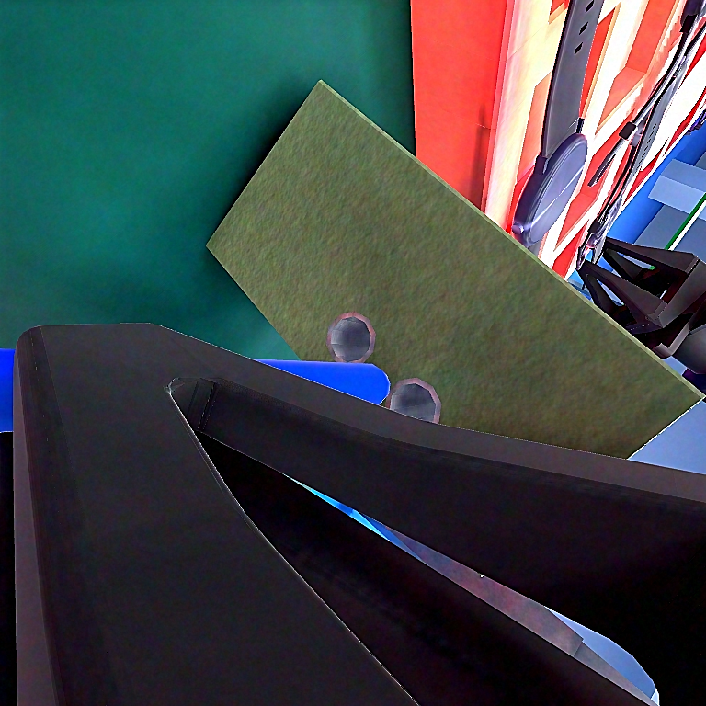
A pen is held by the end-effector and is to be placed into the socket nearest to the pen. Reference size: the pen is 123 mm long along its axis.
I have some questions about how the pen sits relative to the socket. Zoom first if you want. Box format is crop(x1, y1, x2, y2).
crop(330, 310, 490, 470)
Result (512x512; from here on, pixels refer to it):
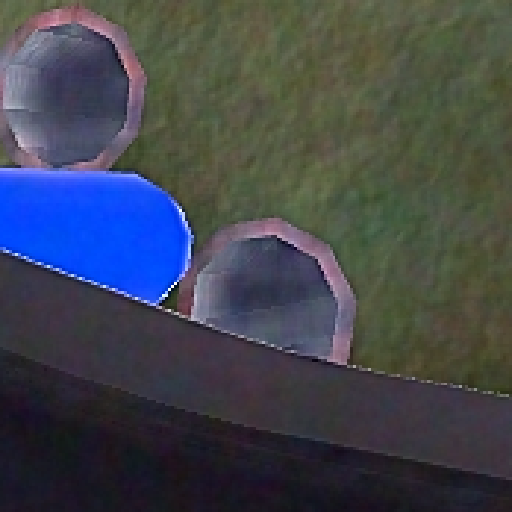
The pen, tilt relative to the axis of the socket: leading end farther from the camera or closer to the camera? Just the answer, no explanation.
Closer
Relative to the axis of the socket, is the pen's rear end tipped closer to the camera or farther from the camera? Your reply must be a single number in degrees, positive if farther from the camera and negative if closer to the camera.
15
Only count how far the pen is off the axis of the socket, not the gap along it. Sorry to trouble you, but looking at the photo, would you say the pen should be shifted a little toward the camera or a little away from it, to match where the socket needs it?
toward
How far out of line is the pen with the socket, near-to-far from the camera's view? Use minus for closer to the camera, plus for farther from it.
+2.5 mm
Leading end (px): (153, 244)
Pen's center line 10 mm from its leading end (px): (29, 245)
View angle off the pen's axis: 39°
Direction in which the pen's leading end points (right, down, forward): [0.67, 0.04, 0.74]
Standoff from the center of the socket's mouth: 9.0 mm
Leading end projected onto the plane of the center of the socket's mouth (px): (214, 240)
